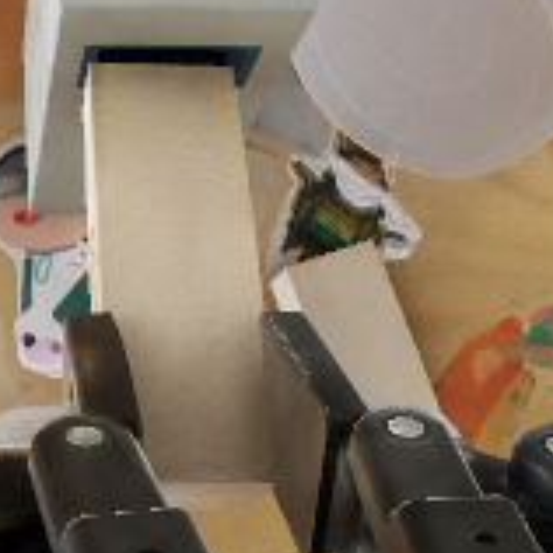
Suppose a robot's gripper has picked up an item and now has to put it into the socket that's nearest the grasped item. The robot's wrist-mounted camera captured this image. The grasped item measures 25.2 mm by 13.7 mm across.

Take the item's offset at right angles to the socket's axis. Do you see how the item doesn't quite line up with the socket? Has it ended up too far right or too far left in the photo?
It's ended up too far left.
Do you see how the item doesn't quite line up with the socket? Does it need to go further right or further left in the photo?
It needs to go further right.
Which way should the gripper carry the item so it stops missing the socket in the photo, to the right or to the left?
It should carry it to the right.
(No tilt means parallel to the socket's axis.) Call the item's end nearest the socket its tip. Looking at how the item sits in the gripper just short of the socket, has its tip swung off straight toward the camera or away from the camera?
Its tip has swung 13° away from the camera.
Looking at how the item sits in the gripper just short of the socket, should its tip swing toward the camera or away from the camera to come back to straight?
Its tip should swing 13° toward the camera.
